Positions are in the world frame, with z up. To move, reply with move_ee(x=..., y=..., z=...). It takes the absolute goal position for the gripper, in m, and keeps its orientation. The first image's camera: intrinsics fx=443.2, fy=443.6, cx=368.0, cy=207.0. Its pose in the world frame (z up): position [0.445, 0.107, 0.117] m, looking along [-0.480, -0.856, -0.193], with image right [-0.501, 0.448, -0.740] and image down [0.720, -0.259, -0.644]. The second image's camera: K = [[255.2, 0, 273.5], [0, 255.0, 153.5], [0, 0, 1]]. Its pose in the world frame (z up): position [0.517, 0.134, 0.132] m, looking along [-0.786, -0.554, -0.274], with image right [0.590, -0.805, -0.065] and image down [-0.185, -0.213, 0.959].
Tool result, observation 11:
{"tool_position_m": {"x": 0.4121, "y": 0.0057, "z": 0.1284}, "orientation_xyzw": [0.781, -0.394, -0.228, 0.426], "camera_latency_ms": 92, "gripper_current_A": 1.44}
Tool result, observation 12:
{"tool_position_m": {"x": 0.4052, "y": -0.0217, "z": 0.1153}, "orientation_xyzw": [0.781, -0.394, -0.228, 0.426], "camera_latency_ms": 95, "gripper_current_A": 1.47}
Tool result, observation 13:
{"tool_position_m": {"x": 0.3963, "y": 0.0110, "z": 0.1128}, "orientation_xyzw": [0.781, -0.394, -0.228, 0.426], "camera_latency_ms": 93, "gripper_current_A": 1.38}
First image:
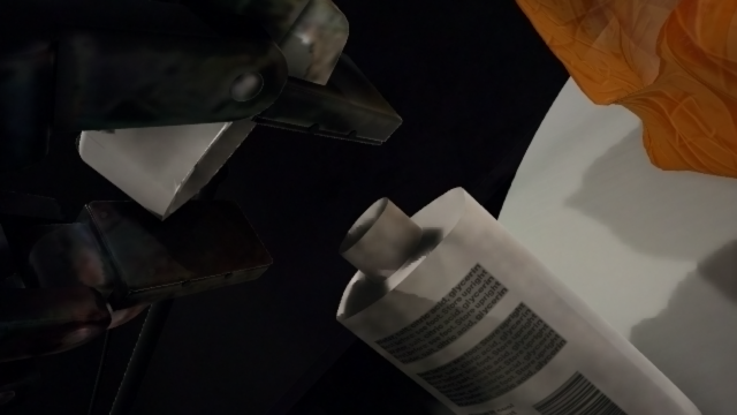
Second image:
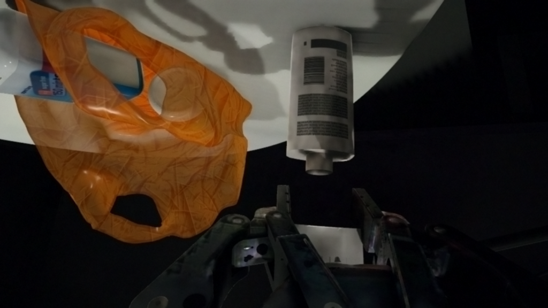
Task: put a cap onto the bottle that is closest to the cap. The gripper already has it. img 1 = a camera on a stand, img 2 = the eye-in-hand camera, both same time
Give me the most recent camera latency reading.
93 ms
